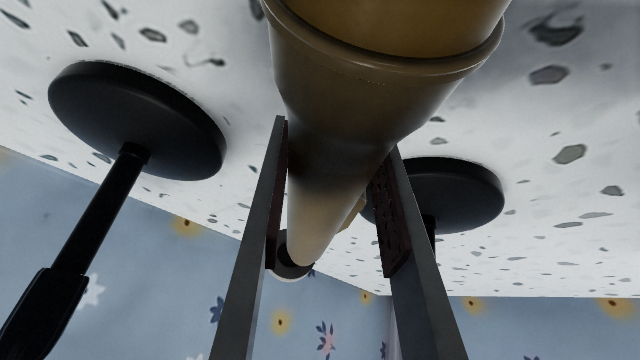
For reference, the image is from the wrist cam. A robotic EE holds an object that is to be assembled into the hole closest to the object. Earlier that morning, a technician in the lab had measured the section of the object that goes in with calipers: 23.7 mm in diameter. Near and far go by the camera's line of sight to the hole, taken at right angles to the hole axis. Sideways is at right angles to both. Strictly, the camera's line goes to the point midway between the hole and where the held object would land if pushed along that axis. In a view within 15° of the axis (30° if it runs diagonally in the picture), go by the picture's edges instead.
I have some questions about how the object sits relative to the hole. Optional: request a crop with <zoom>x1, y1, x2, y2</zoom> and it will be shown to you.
<zoom>250, 210, 350, 310</zoom>
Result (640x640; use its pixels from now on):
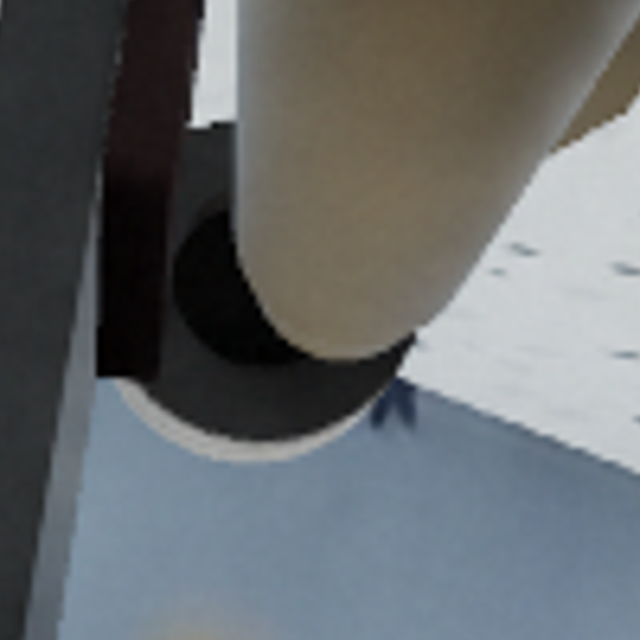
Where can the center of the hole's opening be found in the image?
(264, 272)
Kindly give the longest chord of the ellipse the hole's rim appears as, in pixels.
185
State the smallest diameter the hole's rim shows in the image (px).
184
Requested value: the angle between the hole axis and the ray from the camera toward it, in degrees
15
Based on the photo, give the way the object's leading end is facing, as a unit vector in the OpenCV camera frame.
[-0.14, 0.49, 0.86]
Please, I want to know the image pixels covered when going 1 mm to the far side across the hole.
7.5
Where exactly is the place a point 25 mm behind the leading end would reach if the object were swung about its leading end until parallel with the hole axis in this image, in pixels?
(371, 218)
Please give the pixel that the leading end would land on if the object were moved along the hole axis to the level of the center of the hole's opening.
(329, 294)
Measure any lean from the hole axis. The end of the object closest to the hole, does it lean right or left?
It leans right.
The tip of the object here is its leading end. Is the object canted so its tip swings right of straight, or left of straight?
Right
